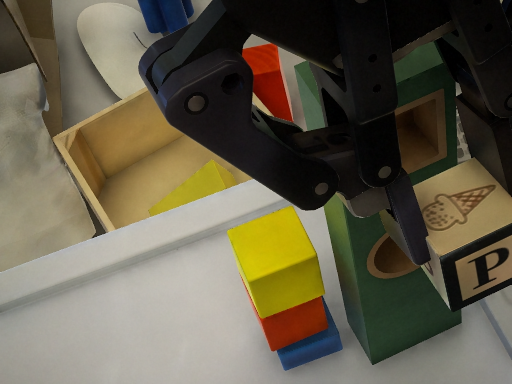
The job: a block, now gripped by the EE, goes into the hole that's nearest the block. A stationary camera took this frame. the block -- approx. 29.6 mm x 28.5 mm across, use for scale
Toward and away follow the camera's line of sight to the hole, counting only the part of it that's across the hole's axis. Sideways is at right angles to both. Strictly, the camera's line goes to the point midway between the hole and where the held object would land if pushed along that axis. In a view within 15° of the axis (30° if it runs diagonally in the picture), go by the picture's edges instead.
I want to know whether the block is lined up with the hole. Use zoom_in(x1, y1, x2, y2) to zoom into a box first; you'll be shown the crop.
zoom_in(220, 60, 490, 330)
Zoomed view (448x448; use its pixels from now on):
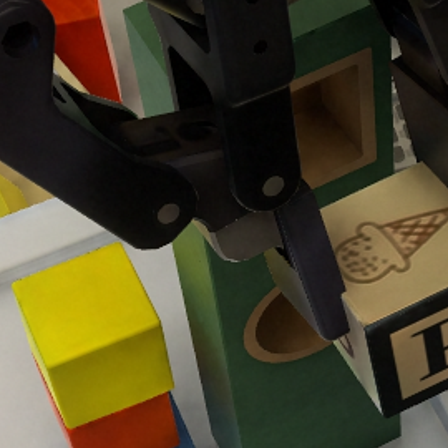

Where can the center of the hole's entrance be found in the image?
(294, 141)

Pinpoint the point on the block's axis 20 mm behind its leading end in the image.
(417, 304)

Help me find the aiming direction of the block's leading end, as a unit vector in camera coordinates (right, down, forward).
[-0.33, -0.63, 0.70]

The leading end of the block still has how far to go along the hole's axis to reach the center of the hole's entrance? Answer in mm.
31.5 mm

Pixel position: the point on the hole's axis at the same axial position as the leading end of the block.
(369, 244)

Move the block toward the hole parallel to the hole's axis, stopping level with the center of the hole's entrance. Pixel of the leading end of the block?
(292, 132)

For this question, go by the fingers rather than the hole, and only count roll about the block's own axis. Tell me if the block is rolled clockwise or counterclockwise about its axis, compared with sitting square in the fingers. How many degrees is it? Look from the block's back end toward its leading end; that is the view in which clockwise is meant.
2.1° clockwise

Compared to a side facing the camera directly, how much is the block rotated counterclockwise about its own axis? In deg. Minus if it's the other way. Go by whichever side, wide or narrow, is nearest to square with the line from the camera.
-16.4

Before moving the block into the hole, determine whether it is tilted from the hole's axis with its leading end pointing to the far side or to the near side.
far side

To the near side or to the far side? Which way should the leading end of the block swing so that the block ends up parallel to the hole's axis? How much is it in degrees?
6.1° to the near side

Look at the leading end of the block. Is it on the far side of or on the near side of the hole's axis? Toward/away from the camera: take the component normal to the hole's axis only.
near side

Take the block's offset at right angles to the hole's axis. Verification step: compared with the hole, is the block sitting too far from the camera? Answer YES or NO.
NO
